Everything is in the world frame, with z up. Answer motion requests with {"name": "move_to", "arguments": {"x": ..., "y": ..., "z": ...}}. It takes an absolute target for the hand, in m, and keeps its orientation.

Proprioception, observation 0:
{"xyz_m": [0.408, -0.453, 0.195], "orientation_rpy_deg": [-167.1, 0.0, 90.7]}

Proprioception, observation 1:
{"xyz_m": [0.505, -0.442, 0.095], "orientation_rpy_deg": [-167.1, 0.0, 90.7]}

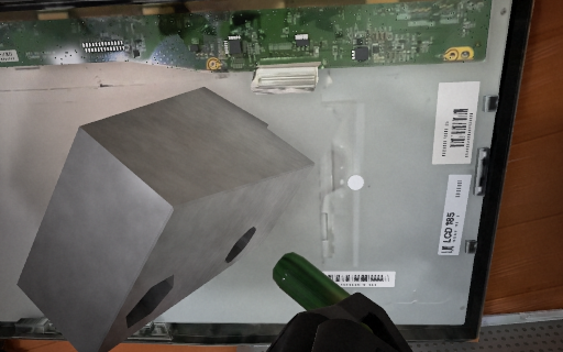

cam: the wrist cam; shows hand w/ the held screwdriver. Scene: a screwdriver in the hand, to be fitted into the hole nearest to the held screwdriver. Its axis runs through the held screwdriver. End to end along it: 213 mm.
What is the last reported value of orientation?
[-167.1, 0.0, 90.7]
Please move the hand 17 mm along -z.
{"name": "move_to", "arguments": {"x": 0.505, "y": -0.442, "z": 0.078}}
